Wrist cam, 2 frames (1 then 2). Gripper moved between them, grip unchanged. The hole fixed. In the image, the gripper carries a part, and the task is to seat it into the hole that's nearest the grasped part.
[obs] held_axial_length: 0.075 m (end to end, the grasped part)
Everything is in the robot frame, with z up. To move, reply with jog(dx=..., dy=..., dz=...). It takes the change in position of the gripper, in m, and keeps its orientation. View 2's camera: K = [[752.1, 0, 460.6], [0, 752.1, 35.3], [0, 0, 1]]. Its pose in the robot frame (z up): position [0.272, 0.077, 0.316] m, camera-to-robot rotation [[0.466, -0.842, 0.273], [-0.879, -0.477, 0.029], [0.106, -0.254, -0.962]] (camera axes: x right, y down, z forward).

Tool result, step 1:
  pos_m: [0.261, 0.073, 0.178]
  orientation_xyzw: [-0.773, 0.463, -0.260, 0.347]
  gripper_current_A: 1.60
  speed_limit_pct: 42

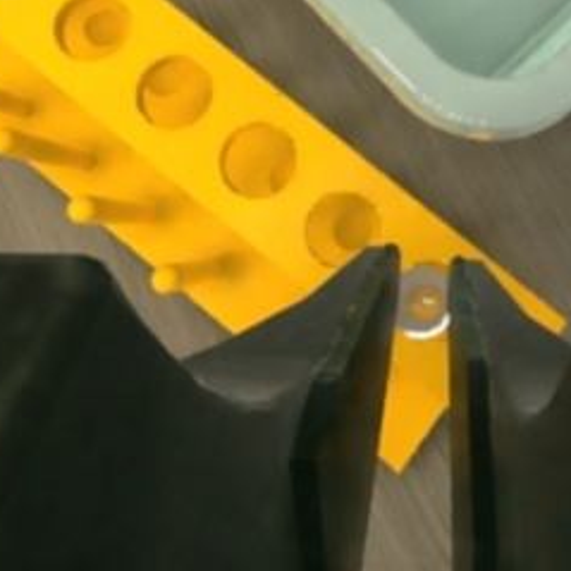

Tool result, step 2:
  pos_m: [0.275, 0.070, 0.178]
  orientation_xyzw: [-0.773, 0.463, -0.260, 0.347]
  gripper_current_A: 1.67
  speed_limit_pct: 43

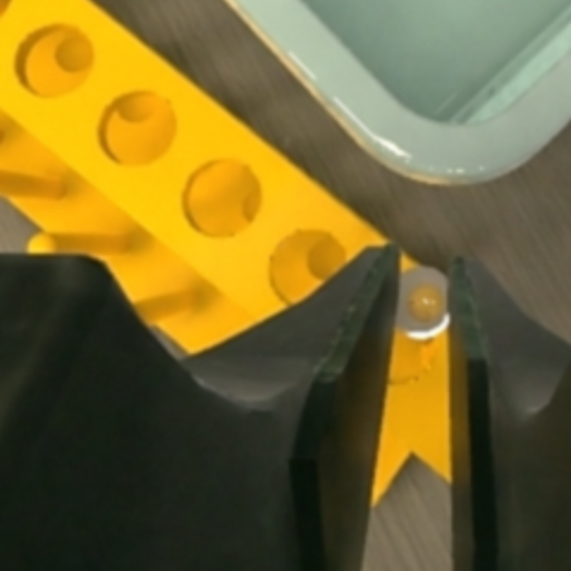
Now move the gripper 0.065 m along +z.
jog(dx=0.000, dy=0.000, dz=0.065)
